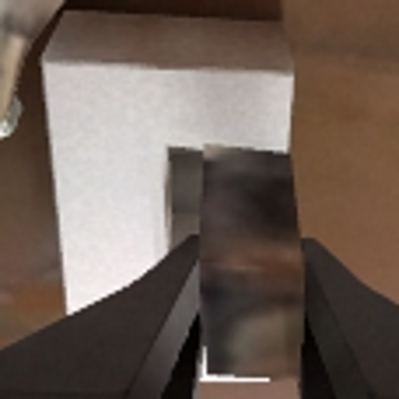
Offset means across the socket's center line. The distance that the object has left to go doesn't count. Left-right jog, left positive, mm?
8 mm
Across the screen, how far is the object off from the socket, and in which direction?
8 mm to the right
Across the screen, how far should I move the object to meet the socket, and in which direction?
8 mm to the left
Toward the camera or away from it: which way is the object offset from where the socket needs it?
Toward
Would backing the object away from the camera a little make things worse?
No
